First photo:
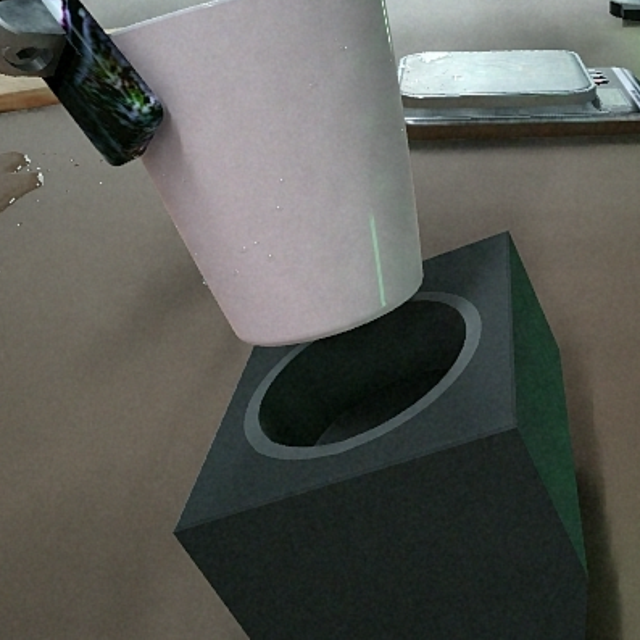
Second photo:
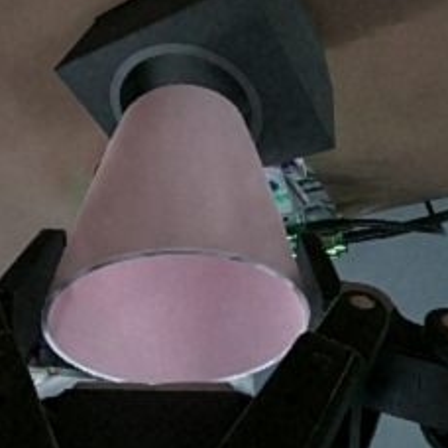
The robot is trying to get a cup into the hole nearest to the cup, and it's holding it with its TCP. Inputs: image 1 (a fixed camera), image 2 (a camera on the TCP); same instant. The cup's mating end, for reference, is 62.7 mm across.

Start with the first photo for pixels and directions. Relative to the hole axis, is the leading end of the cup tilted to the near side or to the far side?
near side
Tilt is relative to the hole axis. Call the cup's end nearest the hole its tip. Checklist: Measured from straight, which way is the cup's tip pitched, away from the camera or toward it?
The tip is pitched 7° toward the camera.
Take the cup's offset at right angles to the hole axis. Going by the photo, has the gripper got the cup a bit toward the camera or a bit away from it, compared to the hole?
A bit away from the camera, 5.2 mm.
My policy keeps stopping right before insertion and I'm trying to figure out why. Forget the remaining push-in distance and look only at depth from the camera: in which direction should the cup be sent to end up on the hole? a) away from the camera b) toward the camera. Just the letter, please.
b
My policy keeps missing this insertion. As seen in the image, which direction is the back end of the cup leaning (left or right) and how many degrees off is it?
Right, 10 degrees
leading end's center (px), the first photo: (332, 308)
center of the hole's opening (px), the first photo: (361, 367)
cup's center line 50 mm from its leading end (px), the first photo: (277, 135)
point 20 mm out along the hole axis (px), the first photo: (330, 310)
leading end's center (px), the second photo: (183, 132)
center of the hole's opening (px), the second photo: (184, 112)
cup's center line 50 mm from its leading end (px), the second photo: (180, 229)
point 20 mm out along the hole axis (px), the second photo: (174, 140)
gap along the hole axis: 18.2 mm
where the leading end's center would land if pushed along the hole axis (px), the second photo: (192, 107)
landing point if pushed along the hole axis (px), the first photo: (360, 358)
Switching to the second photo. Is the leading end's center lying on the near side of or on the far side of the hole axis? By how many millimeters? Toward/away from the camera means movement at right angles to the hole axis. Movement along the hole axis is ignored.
near side, 4.7 mm
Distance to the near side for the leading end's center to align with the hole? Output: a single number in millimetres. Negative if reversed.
-4.7
